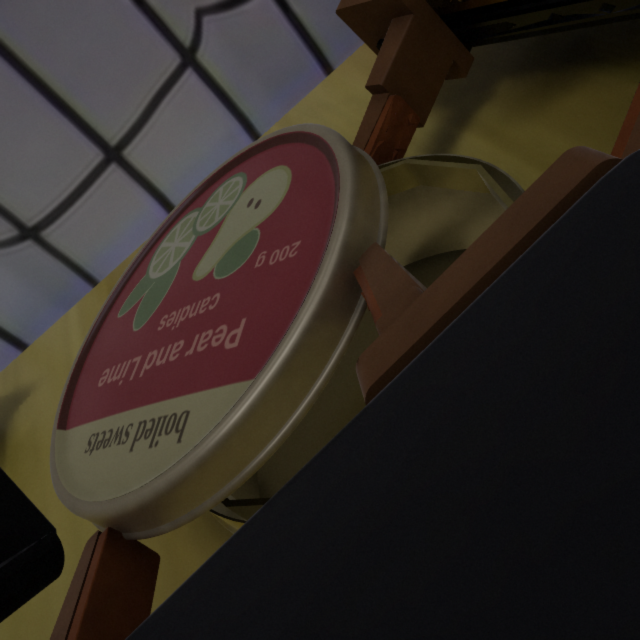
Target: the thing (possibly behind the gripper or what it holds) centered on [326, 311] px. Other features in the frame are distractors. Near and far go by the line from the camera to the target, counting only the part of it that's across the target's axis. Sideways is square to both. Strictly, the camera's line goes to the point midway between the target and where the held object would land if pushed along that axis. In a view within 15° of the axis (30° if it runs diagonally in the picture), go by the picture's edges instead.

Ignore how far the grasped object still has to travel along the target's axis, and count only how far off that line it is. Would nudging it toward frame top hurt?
No
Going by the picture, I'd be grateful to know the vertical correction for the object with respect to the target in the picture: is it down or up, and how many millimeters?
Up, 18.4 mm
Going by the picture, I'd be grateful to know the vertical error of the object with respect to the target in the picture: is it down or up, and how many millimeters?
Down, 18.4 mm
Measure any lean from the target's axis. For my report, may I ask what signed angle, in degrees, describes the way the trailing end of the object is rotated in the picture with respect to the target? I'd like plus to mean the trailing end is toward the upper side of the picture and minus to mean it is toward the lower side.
-7°
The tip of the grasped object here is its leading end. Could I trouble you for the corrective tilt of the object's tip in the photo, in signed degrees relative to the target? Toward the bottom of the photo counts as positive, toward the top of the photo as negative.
+7°
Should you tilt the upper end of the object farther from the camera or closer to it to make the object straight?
closer
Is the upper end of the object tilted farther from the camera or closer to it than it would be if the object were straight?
farther
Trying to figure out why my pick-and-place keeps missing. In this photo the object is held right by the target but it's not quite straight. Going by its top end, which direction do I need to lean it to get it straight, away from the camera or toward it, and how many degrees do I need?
Toward the camera, 4°
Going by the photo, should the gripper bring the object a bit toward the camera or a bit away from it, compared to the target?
A bit toward the camera, 14.1 mm.
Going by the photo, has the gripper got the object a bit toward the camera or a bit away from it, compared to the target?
A bit away from the camera, 14.1 mm.
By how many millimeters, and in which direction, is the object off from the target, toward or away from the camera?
14.1 mm away from the camera
